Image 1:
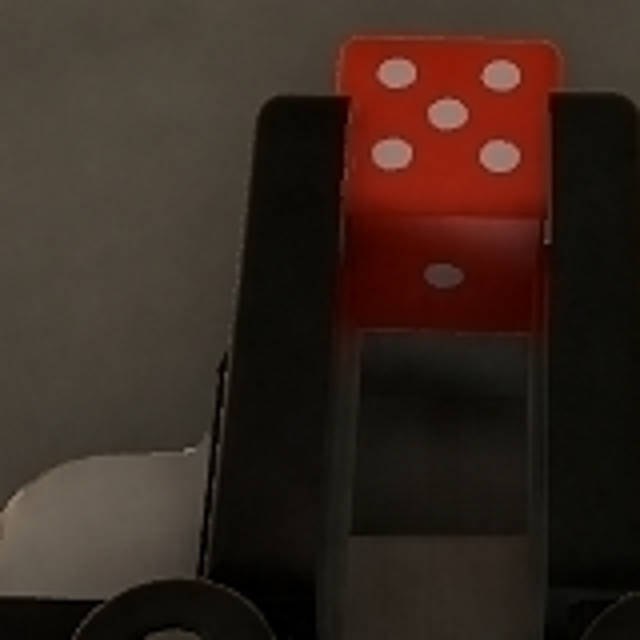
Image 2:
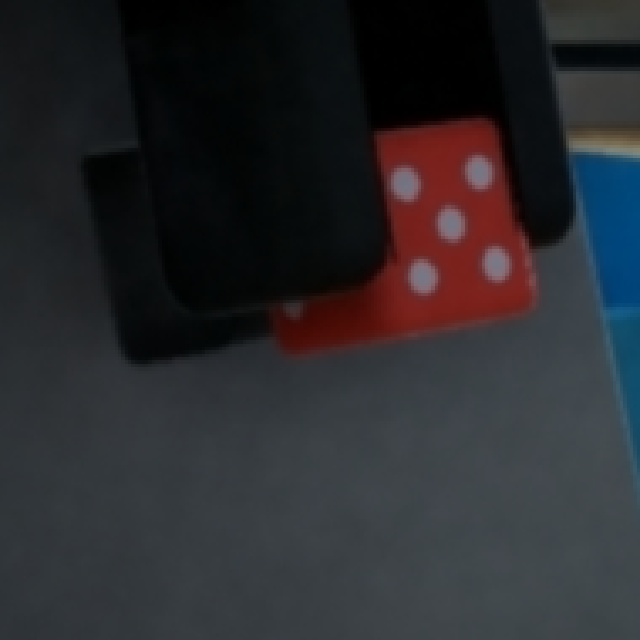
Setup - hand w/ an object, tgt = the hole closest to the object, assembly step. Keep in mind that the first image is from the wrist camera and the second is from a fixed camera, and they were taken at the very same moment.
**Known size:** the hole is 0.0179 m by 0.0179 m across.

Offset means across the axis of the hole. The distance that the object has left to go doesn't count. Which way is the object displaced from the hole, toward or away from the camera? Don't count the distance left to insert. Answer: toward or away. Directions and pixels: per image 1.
away
